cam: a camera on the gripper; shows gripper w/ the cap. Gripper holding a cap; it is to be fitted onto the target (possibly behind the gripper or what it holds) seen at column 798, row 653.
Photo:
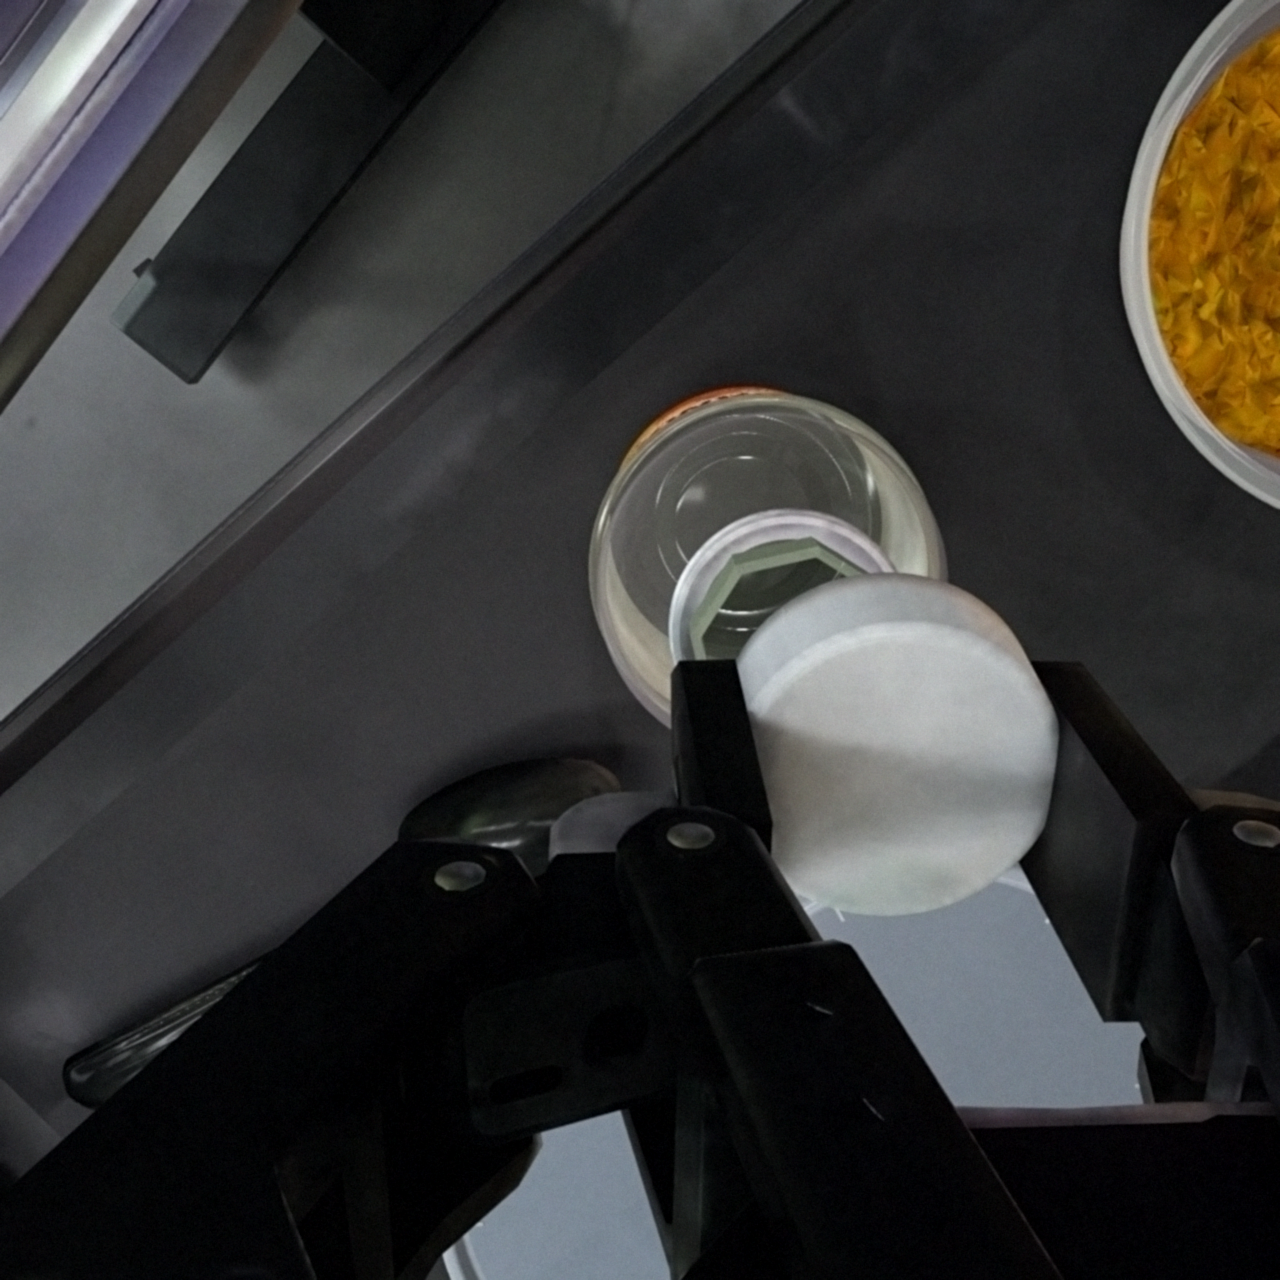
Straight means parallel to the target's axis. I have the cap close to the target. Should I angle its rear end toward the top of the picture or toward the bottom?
Top
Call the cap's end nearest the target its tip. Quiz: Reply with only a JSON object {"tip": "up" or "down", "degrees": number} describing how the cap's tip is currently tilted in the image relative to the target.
{"tip": "up", "degrees": 12}
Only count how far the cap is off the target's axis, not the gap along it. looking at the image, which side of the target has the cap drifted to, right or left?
right
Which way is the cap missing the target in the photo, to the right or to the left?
It's missing it to the right.
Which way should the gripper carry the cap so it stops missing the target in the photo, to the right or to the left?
It should carry it to the left.
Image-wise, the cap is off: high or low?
High
